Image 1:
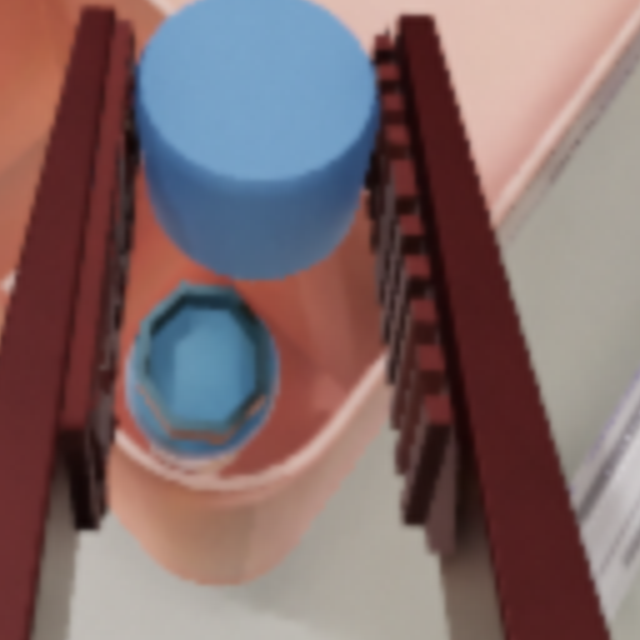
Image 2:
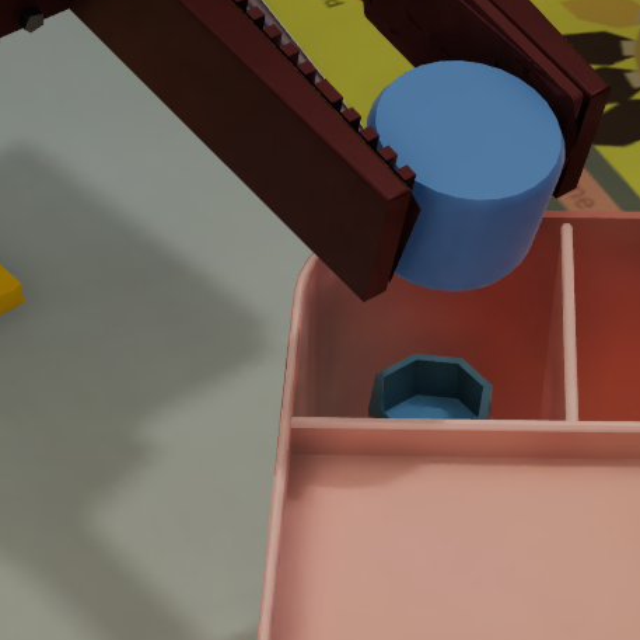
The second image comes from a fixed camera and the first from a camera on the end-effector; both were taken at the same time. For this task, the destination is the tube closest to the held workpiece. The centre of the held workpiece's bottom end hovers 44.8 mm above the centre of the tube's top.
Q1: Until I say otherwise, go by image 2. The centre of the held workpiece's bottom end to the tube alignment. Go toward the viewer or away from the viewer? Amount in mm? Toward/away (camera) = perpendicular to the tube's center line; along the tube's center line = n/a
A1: Away, 10 mm
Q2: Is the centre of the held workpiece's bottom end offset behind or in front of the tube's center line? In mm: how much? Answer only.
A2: In front, 10 mm
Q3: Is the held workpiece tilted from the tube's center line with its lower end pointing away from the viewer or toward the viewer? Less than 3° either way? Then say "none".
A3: Away
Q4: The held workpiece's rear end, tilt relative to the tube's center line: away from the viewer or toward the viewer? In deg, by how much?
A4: Toward, 9°
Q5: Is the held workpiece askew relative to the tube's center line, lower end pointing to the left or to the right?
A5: Left
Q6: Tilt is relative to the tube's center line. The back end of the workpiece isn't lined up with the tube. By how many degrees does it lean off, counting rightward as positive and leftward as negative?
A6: +9°
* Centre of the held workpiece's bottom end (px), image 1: [252, 185]
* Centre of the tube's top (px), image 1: [203, 354]
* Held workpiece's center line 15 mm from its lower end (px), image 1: [255, 108]
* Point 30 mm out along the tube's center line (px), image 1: [205, 294]
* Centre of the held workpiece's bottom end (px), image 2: [443, 226]
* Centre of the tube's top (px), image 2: [430, 396]
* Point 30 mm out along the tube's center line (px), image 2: [432, 258]
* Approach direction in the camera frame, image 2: [0.02, 0.72, 0.69]
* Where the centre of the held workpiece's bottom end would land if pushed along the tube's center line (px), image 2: [439, 440]
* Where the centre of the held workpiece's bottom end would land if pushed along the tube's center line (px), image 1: [239, 294]
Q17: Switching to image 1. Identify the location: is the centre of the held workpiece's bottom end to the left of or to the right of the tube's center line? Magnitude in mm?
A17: Right, 6 mm
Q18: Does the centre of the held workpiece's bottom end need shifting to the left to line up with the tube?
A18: Yes
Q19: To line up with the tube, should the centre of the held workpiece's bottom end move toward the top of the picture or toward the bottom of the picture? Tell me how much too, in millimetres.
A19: Down, 8 mm
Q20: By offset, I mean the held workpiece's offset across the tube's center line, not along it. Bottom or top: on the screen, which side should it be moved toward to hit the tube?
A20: bottom
